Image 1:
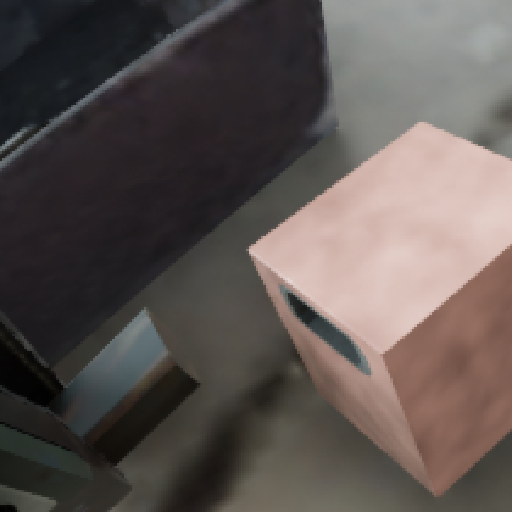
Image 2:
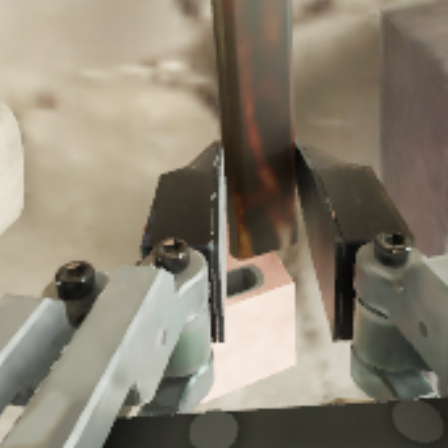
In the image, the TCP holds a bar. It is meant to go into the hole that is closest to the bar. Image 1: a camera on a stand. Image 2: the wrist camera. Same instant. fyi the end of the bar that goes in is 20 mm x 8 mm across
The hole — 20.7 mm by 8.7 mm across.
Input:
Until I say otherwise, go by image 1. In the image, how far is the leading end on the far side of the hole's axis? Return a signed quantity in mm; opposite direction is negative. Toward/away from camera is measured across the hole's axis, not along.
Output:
1.2
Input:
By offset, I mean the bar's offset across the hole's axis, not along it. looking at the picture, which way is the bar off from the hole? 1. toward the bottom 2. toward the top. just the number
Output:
2
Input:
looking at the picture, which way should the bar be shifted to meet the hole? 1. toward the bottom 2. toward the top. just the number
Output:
1
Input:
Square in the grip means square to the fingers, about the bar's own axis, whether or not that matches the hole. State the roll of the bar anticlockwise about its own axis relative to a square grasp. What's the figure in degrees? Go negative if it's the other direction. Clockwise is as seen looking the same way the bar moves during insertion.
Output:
25
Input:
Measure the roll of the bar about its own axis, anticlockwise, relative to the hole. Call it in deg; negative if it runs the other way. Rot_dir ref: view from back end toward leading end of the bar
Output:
6
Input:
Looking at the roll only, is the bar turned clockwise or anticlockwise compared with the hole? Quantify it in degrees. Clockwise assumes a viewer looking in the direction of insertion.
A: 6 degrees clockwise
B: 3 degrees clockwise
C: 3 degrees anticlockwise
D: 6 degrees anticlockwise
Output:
D
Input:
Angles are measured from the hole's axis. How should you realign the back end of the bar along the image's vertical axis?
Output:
Tilt it up
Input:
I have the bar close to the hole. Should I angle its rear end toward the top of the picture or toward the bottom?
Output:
Top
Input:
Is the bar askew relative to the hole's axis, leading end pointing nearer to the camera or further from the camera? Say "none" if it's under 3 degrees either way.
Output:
nearer
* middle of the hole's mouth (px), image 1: [323, 328]
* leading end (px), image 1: [172, 344]
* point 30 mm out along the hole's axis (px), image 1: [184, 438]
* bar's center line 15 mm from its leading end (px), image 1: [110, 404]
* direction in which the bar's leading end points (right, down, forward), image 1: [0.72, -0.69, 0.06]
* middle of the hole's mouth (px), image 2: [224, 285]
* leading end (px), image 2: [263, 246]
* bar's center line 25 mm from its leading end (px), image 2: [259, 162]
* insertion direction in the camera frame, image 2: [0.07, 0.83, 0.56]
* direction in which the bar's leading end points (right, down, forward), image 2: [0.06, 0.95, 0.32]
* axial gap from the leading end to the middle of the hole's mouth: 21.8 mm
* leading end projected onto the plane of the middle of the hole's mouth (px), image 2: [266, 296]
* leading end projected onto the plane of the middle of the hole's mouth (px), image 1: [273, 267]
